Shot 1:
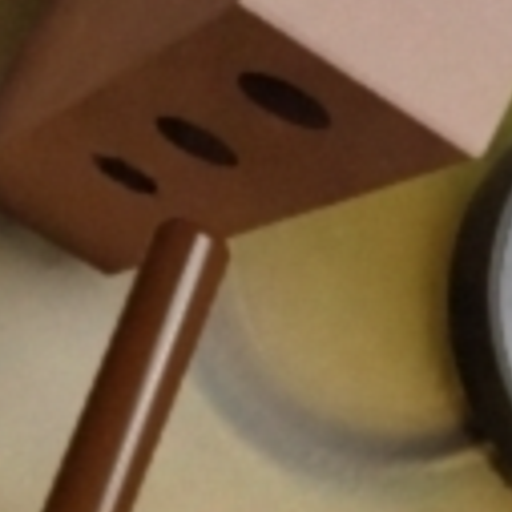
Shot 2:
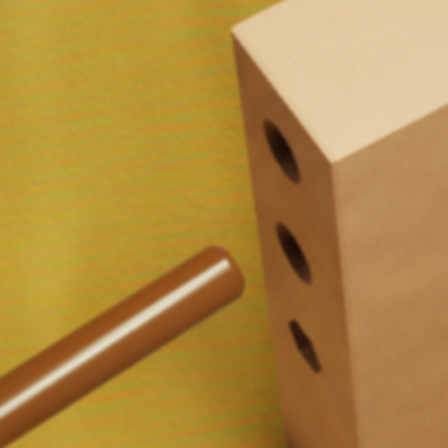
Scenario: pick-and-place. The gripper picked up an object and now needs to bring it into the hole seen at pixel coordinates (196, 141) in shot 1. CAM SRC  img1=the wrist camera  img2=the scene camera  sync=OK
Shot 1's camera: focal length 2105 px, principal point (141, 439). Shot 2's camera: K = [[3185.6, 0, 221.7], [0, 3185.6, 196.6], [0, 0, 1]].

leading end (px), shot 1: (196, 232)
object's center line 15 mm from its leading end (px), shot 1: (127, 407)
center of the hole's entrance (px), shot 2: (293, 253)
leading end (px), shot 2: (231, 267)
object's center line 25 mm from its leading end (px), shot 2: (37, 390)
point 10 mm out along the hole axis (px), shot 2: (214, 294)
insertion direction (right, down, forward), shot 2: [0.87, -0.45, 0.23]
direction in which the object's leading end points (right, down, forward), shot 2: [0.81, -0.51, 0.29]
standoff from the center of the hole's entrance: 8.4 mm
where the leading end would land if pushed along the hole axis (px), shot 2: (298, 232)
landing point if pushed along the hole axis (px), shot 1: (244, 141)
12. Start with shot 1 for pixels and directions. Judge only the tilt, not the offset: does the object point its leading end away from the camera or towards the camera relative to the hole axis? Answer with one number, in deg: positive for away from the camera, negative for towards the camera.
-0.7
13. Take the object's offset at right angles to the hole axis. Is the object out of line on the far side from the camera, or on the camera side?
On the camera side, 5.8 mm.
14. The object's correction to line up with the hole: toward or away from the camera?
Away
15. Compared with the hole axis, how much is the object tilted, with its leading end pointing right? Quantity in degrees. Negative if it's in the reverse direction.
-5.9
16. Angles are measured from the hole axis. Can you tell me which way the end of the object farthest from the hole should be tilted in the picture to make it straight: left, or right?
Left
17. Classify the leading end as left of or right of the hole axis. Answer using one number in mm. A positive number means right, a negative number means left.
3.4
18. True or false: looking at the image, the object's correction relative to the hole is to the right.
False
